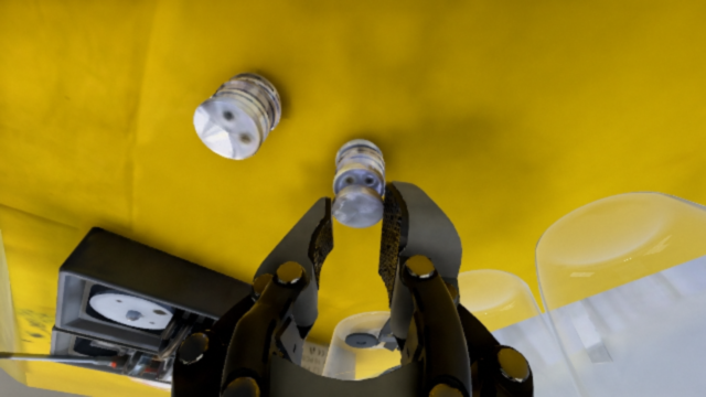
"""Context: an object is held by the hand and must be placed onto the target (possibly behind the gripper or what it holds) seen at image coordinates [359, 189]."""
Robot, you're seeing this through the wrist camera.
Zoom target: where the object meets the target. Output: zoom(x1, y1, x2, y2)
zoom(300, 140, 420, 260)
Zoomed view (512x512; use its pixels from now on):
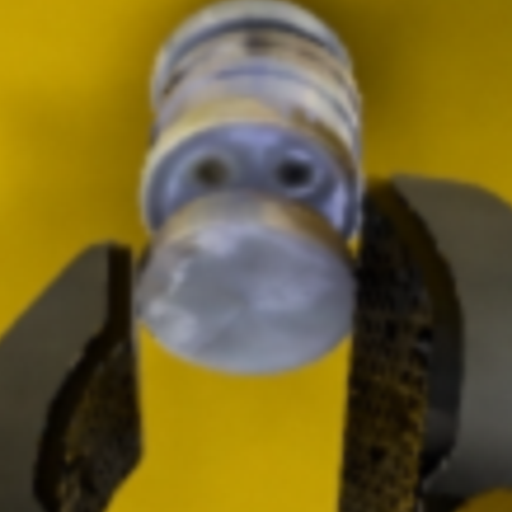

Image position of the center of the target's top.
[251, 209]

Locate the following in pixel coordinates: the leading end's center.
[249, 264]

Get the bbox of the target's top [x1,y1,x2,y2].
[138, 117, 364, 290]

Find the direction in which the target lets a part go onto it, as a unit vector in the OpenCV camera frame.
[0.03, -0.67, 0.74]

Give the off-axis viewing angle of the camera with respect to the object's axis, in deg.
44°

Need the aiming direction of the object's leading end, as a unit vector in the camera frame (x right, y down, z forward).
[0.05, -0.69, 0.72]

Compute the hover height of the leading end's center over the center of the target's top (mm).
3 mm

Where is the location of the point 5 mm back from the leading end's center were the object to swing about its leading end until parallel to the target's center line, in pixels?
[248, 294]

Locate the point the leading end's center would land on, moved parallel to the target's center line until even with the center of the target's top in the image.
[250, 247]

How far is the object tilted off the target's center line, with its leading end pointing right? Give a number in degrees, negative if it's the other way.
1

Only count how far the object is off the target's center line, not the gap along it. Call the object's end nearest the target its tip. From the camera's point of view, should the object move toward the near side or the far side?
Toward the near side.

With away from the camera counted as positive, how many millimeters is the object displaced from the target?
6 mm
